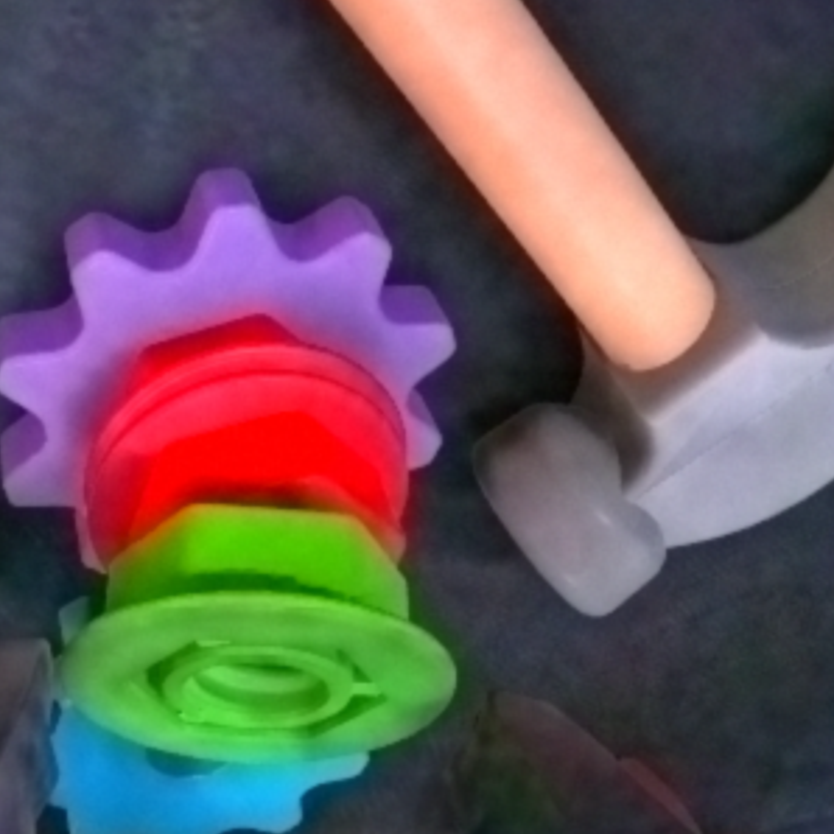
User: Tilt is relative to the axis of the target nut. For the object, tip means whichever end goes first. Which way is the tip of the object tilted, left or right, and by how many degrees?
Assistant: Right, 16 degrees
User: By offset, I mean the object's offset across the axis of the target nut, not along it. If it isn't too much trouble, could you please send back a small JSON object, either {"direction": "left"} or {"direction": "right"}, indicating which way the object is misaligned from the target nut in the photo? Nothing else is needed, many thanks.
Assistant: {"direction": "left"}
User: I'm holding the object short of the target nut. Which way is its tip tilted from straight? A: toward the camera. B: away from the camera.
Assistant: A
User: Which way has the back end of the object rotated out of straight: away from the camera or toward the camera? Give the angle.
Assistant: Away from the camera, 15°
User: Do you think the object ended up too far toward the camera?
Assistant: Yes
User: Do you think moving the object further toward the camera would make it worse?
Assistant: Yes
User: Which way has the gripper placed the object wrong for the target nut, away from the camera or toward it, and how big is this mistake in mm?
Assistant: Toward the camera, 7.4 mm.
